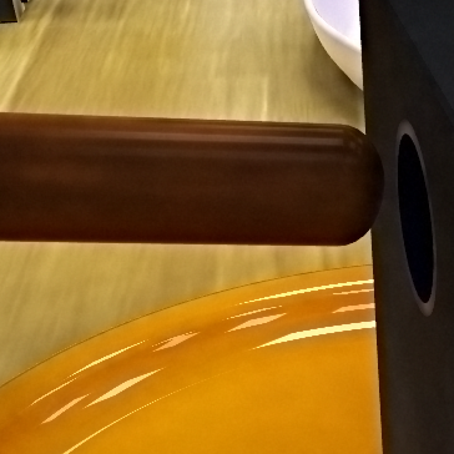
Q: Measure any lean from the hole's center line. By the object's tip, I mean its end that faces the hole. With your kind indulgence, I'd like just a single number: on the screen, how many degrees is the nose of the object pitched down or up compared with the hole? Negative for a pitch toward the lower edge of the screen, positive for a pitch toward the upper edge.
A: -10°
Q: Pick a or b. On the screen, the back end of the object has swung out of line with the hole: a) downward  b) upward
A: b
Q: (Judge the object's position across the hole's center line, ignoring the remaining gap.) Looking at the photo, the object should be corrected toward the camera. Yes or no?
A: No
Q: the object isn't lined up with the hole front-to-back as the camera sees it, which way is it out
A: forward, toward the camera
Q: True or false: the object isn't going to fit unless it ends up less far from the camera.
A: False
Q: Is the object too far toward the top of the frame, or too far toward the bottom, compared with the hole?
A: Too far toward the top
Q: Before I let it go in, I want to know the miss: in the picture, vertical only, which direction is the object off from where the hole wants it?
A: Up
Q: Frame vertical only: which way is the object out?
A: Toward the top
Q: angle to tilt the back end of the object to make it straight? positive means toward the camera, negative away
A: +4°
